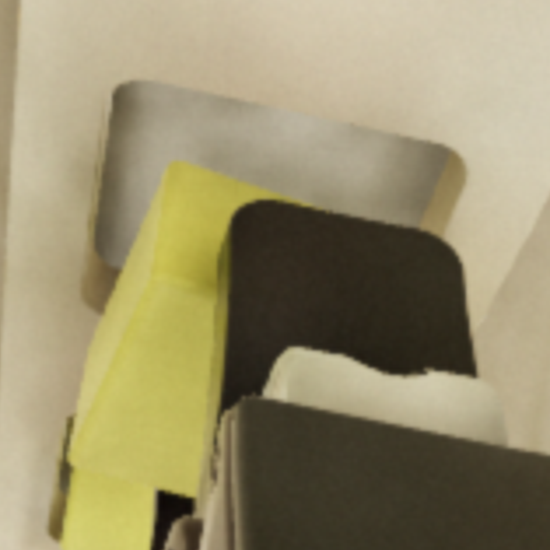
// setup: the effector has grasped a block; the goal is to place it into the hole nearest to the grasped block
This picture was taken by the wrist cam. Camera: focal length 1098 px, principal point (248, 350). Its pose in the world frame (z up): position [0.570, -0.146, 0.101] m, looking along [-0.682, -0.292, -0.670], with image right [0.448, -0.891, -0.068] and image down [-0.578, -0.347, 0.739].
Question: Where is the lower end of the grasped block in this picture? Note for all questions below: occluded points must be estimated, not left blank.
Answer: (257, 299)

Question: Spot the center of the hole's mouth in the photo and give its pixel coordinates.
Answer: (260, 240)

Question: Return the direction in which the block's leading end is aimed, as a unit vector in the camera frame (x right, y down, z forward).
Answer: [0.05, -0.74, 0.68]

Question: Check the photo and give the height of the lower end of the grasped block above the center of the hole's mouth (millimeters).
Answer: 1.4 mm

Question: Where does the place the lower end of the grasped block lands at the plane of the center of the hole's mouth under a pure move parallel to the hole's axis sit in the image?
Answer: (258, 290)

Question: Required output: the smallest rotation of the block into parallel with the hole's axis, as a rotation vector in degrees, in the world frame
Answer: [-1, -1, 0]

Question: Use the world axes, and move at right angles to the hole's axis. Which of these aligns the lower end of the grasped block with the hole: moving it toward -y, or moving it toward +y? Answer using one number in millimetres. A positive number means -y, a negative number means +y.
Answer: -3.2

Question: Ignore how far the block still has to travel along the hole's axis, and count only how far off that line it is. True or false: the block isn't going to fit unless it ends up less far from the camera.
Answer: True

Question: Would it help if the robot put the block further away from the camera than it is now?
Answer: No

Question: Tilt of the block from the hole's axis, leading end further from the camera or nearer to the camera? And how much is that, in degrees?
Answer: 0°

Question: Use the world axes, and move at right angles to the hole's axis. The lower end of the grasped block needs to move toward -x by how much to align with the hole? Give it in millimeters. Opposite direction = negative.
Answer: -6.8

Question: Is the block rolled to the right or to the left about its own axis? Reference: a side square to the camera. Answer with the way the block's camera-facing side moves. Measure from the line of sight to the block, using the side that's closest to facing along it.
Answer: right

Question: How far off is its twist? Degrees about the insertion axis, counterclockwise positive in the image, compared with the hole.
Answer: -10

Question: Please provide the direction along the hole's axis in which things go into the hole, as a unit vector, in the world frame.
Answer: [0.00, 0.00, -1.00]
